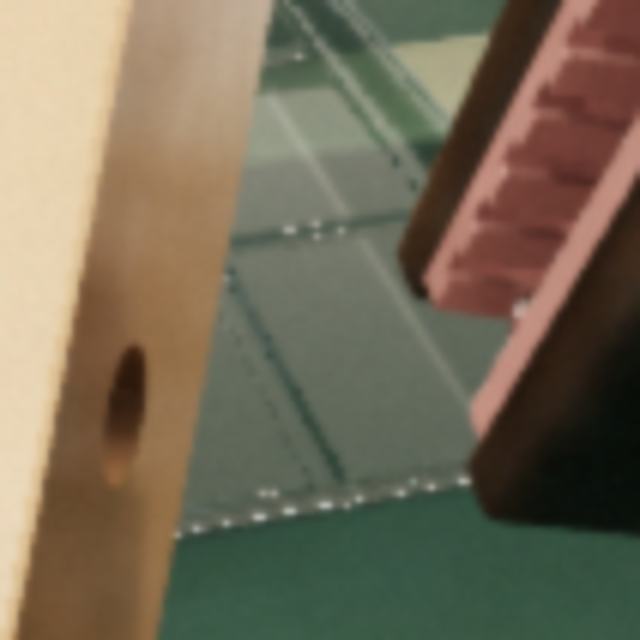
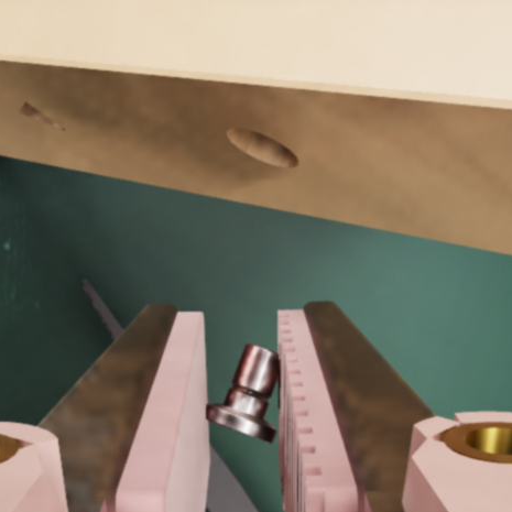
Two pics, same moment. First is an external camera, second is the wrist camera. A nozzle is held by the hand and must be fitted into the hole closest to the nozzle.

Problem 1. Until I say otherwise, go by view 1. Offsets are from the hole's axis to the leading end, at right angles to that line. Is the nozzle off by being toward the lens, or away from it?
Away from the lens, 4.6 mm.
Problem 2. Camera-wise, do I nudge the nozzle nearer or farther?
nearer
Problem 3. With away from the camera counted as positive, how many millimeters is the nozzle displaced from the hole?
4.6 mm
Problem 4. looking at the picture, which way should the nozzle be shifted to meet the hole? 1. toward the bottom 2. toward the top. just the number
1
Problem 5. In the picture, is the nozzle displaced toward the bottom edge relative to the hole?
No
